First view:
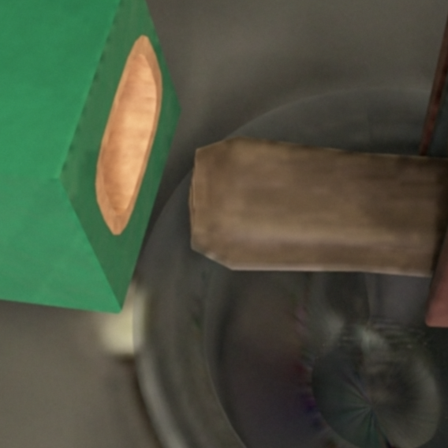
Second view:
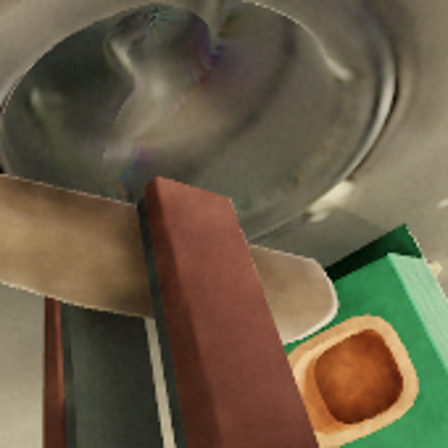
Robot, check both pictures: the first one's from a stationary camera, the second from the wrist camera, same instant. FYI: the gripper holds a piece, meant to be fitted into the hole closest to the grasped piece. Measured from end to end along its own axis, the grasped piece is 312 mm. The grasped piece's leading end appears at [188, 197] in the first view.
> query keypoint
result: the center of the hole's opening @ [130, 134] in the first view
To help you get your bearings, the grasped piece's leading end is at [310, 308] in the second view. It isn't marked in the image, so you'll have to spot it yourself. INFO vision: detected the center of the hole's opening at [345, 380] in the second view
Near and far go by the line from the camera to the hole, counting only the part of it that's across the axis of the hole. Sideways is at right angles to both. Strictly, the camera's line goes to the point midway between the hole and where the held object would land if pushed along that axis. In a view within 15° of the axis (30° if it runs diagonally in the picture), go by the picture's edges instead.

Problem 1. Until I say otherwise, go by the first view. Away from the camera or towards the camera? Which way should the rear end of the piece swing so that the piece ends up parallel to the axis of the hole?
Towards

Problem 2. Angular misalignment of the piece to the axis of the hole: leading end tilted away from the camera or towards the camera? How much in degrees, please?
Towards, 18°

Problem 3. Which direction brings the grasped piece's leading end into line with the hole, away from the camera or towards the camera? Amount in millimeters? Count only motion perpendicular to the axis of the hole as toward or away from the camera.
Towards, 13.4 mm

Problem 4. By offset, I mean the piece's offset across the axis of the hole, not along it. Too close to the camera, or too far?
Too far.

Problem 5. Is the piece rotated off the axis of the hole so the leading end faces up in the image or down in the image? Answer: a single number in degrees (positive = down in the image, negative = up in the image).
+1

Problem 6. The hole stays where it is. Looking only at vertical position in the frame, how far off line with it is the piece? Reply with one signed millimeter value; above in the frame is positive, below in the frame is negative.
-10.4 mm

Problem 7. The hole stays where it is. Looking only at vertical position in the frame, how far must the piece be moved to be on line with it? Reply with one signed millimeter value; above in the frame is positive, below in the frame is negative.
+10.4 mm
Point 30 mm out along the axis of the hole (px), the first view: [294, 149]
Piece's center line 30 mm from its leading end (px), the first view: [348, 209]
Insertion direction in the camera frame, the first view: [-0.97, -0.08, 0.23]
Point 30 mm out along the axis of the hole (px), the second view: [296, 396]
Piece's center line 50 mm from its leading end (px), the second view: [160, 269]
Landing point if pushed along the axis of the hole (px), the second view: [322, 308]
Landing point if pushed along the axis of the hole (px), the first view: [148, 193]

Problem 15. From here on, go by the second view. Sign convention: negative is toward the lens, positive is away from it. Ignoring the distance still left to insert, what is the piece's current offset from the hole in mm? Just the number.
1.8

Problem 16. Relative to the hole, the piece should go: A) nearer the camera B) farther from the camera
A
